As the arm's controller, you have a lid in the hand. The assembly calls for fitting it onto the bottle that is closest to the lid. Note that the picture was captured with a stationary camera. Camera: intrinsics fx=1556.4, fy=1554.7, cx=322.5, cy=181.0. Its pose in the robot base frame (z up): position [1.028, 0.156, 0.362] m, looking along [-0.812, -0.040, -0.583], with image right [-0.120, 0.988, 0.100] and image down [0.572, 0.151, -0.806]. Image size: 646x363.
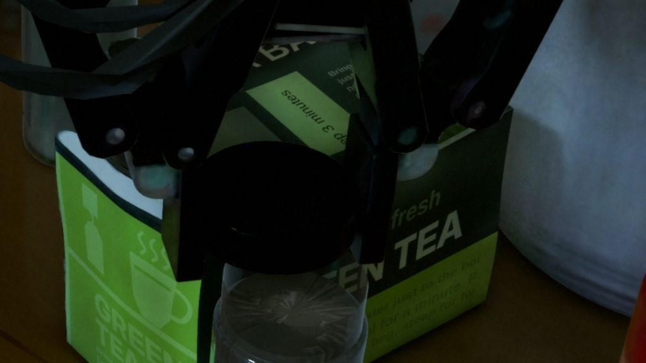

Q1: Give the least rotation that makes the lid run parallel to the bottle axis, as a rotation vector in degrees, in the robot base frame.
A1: [0, 0, 0]
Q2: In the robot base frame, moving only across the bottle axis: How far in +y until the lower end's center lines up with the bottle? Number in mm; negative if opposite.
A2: +8.6
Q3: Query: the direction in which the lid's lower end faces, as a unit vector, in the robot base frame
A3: [0.00, 0.00, -1.00]
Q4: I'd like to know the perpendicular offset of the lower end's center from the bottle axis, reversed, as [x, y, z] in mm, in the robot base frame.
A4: [9.3, 8.6, 0.0]
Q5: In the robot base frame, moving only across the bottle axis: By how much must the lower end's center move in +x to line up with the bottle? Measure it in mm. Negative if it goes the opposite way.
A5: +9.3
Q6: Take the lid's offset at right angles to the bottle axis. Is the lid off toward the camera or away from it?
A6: away
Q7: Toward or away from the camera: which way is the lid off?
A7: Away from the camera
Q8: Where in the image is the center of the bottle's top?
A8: (292, 311)
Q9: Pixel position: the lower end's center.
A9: (272, 223)
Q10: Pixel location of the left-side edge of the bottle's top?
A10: (224, 304)
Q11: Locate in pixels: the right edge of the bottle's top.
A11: (359, 318)
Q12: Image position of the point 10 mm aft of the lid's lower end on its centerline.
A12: (275, 193)
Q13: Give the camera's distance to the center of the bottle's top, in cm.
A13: 43.0 cm
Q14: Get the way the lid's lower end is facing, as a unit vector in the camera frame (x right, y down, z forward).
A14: [-0.10, 0.81, 0.58]
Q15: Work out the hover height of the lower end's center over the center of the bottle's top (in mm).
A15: 22.1
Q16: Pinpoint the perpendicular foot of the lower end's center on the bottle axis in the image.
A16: (299, 248)
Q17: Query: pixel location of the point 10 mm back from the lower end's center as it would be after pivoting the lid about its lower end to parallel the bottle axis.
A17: (275, 193)
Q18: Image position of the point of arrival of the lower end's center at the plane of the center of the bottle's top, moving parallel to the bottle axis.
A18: (266, 285)
